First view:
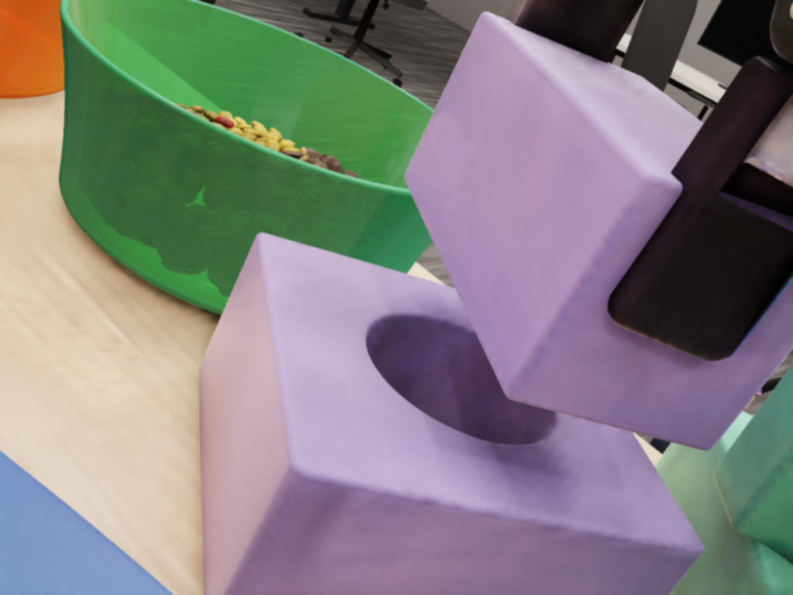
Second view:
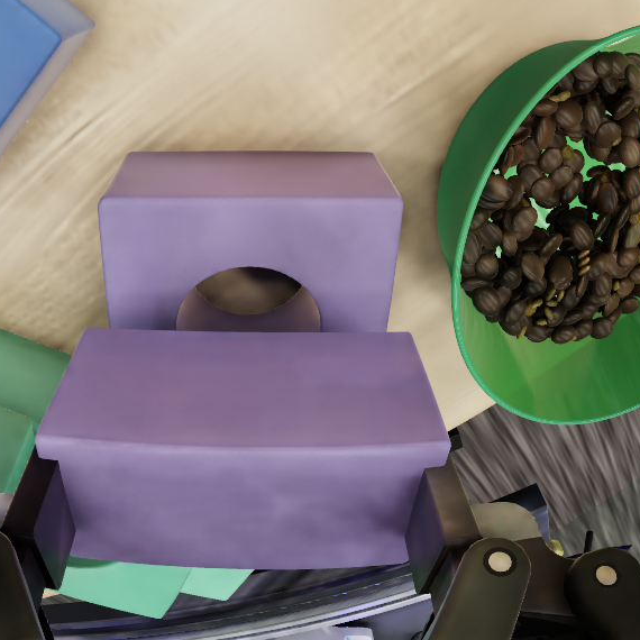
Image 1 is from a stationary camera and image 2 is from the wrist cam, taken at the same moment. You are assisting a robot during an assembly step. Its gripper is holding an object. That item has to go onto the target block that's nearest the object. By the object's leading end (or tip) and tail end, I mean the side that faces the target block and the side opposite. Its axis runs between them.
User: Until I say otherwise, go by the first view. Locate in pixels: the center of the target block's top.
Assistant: (461, 373)
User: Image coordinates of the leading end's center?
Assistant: (534, 296)
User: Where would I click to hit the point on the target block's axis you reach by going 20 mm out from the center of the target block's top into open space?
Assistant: (508, 286)
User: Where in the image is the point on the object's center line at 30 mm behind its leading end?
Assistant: (617, 152)
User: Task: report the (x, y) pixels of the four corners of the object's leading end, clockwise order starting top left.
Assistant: (400, 177), (553, 229), (716, 456), (504, 403)
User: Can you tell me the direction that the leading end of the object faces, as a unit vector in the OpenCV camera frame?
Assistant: [-0.41, 0.81, 0.42]
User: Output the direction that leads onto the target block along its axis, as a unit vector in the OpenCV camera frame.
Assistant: [-0.40, 0.82, 0.41]
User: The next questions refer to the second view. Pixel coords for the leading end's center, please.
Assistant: (245, 395)
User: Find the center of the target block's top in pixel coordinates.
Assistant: (248, 331)
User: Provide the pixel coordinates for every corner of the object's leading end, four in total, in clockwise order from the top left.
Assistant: (82, 324), (411, 328), (387, 447), (101, 442)
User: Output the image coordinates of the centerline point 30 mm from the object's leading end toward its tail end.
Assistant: (243, 487)
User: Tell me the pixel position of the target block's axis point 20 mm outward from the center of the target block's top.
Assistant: (249, 377)
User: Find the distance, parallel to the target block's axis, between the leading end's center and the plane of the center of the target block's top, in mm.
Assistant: 20.0 mm
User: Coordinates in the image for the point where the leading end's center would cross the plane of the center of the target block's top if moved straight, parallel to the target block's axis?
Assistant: (245, 347)
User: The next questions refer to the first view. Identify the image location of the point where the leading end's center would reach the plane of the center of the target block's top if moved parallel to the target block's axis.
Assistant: (486, 381)
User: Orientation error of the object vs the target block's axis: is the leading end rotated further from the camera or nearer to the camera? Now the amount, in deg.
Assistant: Further, 1 deg
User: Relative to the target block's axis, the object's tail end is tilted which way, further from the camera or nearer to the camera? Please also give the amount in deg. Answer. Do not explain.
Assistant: Nearer, 1 deg
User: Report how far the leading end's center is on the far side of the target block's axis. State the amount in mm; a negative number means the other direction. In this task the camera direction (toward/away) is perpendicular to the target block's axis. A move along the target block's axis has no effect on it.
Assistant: 2.2
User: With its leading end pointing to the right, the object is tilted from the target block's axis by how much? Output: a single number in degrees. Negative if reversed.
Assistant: -1
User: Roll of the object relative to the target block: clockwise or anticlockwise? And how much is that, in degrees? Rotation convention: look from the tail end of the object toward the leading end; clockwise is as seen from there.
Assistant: 0 deg
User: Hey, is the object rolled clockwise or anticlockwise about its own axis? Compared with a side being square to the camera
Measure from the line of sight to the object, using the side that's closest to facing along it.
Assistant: Anticlockwise
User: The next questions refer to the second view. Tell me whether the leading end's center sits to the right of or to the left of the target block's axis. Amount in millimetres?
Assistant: Left, 0.8 mm
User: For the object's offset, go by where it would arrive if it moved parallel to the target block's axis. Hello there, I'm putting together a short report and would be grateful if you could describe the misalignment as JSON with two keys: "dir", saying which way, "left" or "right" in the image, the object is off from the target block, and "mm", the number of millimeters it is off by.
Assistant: {"dir": "left", "mm": 0.8}
